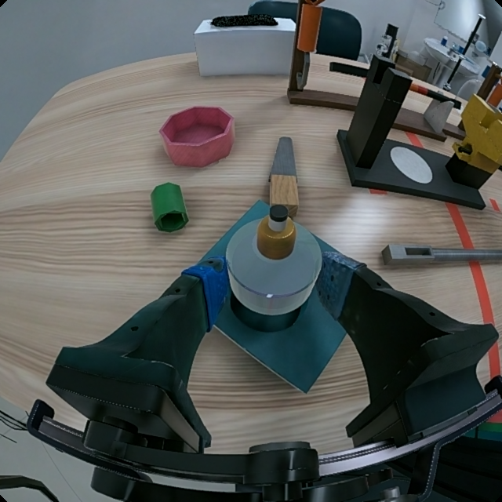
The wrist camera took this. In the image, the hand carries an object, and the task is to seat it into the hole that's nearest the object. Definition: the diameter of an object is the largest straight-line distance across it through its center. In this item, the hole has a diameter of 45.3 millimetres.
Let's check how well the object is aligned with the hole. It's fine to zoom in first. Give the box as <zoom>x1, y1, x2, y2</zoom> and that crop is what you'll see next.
<zoom>150, 130, 380, 360</zoom>
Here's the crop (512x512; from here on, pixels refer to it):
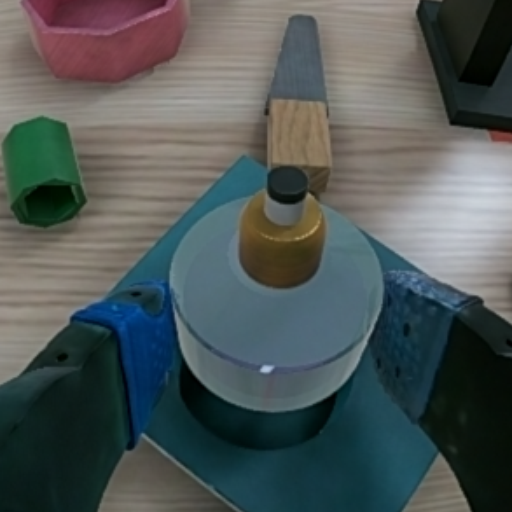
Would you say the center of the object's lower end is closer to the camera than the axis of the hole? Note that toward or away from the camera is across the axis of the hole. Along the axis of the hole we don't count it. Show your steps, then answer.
Lower end at (271, 325), hole at (265, 359)
Gap along the axis ≈ 9.6 mm
Pushed straight in, it lands at (268, 338)
Its miss has a component of 20.8 px farther from the camera
Scale that way ≈ 3.8 px/mm
Offset = 20.8 / 3.8 = 5.5 mm
Final answer: No
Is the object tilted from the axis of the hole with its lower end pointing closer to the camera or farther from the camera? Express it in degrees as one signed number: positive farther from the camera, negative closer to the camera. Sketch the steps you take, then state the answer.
Lower end at (271, 325)
30 mm back along its center line: (280, 246)
If it were straight, that would be at (286, 269)
The difference has a component of 21.3 px farther from the camera
At about 4.73 px/mm, that's 21.3 / 4.73 = 4.5 mm
Its top leans asin(4.5 / 30) = 9° that way, so its lower end points closer to the camera
Final answer: -9
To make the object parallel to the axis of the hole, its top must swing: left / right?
Right
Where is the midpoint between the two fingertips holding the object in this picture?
(271, 282)
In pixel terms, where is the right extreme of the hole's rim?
(352, 383)
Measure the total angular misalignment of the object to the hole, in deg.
10°
